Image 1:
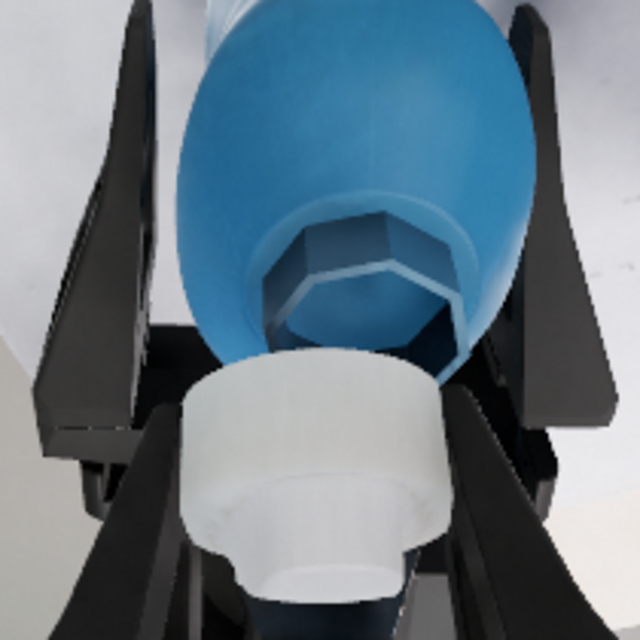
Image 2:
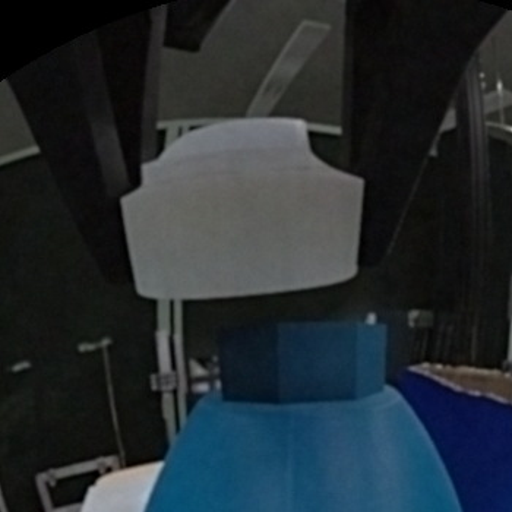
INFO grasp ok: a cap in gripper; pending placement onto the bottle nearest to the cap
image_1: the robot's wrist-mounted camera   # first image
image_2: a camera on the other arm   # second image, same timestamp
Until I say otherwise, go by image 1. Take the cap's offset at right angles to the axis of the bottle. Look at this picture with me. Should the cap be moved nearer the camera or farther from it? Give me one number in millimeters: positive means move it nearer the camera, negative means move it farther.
+2.2 mm
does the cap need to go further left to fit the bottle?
no
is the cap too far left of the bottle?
yes
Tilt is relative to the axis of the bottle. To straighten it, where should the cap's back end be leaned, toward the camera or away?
It should be leaned toward the camera.
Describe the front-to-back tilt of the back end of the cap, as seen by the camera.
Leaning away from the camera
